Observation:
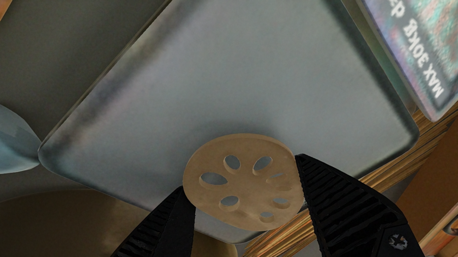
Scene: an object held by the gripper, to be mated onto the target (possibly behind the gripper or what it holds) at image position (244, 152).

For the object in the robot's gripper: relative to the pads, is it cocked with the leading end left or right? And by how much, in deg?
Unclear from this view: probably between 19° left and 9° right. A closer look or another angle would help.
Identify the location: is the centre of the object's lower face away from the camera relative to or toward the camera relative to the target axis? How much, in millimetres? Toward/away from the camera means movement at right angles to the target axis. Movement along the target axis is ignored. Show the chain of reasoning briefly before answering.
Leading end at (247,185), target at (244,152)
Gap along the axis ≈ 15.4 mm
Pushed straight on, it lands at (242,164)
Its miss has a component of 11.7 px away from the camera
Scale that way ≈ 1.25 px/mm
Offset = 11.7 / 1.25 = 9.4 mm
Final answer: away, 9.4 mm
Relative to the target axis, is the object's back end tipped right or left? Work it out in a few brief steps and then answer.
Leading end at (247,185)
10 mm back along its center line: (247,200)
If it were straight, that would be at (250,201)
The difference has a component of 2.8 px left
At about 2.03 px/mm, that's 2.8 / 2.03 = 1.4 mm
Its back end leans asin(1.4 / 10) = 8° that way, so its leading end points right
Final answer: left
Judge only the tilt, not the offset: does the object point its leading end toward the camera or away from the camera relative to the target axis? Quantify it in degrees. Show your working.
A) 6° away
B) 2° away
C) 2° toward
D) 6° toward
If it were straight, the object would be seen about 52° from end-on
It's seen about 46° from end-on
Its back end leans 52 - 46 = 6° toward the camera, so its leading end points away from the camera
Final answer: A
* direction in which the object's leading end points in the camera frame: [0.05, -0.55, 0.83]
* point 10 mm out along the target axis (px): (247,165)
